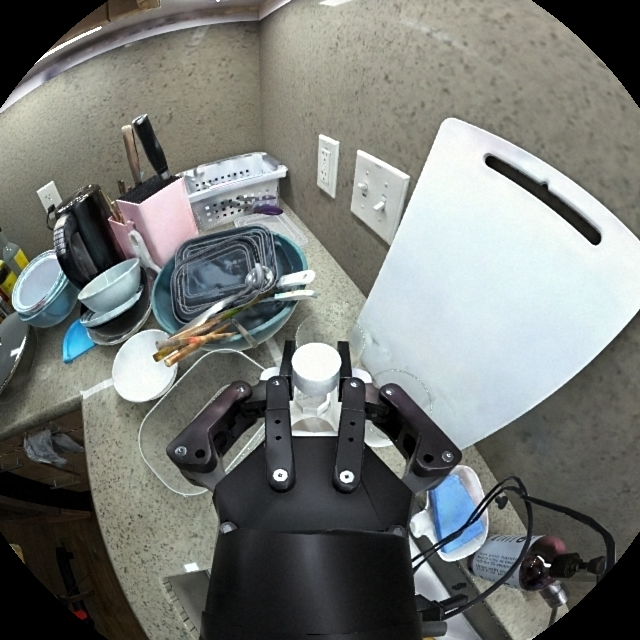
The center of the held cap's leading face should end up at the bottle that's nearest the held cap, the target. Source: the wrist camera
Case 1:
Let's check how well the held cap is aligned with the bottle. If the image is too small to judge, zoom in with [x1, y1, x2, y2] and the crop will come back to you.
[280, 340, 380, 440]
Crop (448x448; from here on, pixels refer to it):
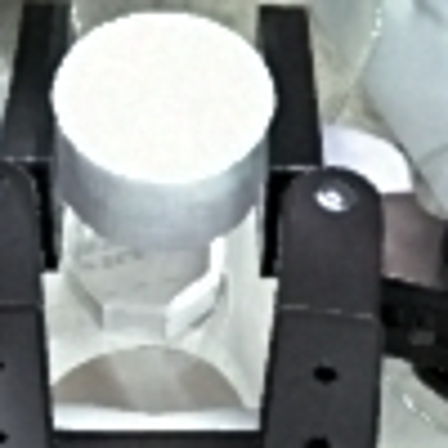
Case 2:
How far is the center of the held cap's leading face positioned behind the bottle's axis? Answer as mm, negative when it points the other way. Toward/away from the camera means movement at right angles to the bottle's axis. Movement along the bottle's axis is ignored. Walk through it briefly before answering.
Leading end at x=161, y=164, bottle at x=145, y=239
Gap along the axis ≈ 10.9 mm
Pushed straight on, it lands at x=159, y=194
Its miss has a component of 46.1 px away from the viewer
Scale that way ≈ 6.06 px/mm
Offset = 46.1 / 6.06 = 7.6 mm
=> 7.6
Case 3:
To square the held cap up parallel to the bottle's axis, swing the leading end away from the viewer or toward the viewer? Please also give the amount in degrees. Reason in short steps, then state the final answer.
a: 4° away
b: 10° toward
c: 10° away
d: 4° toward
If it were straight, the held cap would be seen about 25° from end-on
It's seen about 35° from end-on
Its rear end leans 35 - 25 = 10° away from the viewer, so its leading end points toward the viewer
=> c
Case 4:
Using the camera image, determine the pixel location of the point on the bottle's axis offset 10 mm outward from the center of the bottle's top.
x=146, y=214
